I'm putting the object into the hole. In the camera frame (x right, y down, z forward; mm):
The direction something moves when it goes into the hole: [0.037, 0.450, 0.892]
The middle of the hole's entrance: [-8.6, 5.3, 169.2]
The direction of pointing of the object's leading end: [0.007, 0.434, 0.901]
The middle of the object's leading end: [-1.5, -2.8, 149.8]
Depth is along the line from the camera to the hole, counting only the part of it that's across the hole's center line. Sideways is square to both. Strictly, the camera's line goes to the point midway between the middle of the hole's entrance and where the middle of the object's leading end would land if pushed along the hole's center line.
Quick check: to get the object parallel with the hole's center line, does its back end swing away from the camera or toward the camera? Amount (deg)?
Away, 1 degree
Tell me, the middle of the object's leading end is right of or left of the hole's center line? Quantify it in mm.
Right, 8 mm
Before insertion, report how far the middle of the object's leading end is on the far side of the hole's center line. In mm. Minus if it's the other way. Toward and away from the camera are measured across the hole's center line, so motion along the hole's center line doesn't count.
-3
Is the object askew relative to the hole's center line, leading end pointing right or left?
Left
